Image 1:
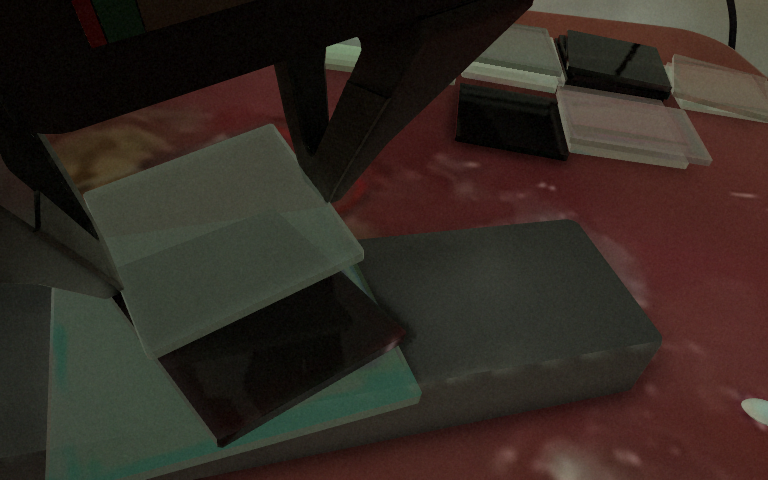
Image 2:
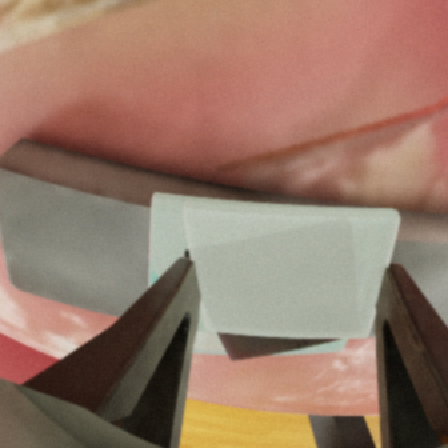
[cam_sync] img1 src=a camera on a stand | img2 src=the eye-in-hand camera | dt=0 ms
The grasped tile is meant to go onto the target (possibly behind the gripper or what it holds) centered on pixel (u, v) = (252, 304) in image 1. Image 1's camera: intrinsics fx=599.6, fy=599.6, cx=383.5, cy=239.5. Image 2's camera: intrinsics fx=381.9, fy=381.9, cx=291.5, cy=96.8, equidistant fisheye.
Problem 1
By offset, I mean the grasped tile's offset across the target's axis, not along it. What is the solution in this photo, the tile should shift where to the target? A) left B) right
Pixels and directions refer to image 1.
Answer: B
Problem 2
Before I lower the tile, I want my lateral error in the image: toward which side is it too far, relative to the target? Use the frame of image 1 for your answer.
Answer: The left.
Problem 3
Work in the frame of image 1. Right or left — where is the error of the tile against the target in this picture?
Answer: Left
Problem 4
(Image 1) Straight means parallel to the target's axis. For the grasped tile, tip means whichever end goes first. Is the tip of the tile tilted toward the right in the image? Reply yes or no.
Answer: yes
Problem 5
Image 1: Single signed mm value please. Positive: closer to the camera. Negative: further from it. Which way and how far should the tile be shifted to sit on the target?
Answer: 17.9
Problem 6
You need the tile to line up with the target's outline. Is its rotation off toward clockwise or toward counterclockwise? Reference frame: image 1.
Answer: It's off toward clockwise.
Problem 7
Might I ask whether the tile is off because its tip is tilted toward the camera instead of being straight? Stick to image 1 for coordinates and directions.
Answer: No
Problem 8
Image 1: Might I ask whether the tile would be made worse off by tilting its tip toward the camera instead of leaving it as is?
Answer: No
